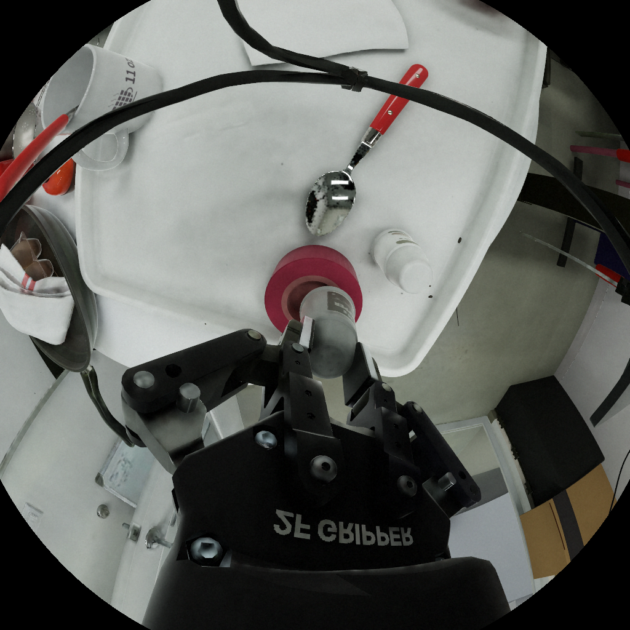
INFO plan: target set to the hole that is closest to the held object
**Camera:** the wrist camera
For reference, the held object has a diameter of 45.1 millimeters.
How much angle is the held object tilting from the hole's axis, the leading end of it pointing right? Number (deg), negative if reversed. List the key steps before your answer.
Leading end at (327, 312)
50 mm back along its center line: (327, 341)
If it were straight, that would be at (328, 353)
The difference has a component of 1.0 px left
At about 1.57 px/mm, that's 1.0 / 1.57 = 0.6 mm
Its rear end leans asin(0.6 / 50) = 1° that way, so its leading end points right
Answer: 1
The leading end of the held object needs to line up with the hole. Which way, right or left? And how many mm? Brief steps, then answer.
Leading end at (327, 312), hole at (313, 305)
Gap along the axis ≈ 16.5 mm
Pushed straight in, it lands at (327, 302)
Its miss has a component of 13.9 px right
Scale that way ≈ 1.15 px/mm
Offset = 13.9 / 1.15 = 12.1 mm
Answer: left, 12.1 mm
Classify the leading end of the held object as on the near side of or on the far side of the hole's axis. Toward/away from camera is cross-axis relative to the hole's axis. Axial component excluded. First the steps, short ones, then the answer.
Leading end at (327, 312), hole at (313, 305)
Gap along the axis ≈ 16.5 mm
Pushed straight in, it lands at (327, 302)
Its miss has a component of 2.9 px to the near side
Scale that way ≈ 1.0 px/mm
Offset = 2.9 / 1.0 = 2.9 mm
Answer: near side
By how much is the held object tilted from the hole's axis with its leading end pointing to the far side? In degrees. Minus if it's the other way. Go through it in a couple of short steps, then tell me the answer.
If it were straight, the held object would be seen about 32° from end-on
It's seen about 22° from end-on
Its rear end leans 32 - 22 = 10° to the near side, so its leading end points to the far side
Answer: 10
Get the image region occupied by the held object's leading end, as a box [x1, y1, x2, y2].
[299, 285, 354, 337]
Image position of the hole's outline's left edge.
(286, 304)
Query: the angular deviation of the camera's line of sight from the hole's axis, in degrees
30°
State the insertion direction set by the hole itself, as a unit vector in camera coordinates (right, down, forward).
[0.03, -0.53, 0.85]
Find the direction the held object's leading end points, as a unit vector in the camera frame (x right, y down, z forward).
[0.04, -0.38, 0.93]
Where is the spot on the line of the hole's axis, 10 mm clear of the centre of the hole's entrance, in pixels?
(312, 310)
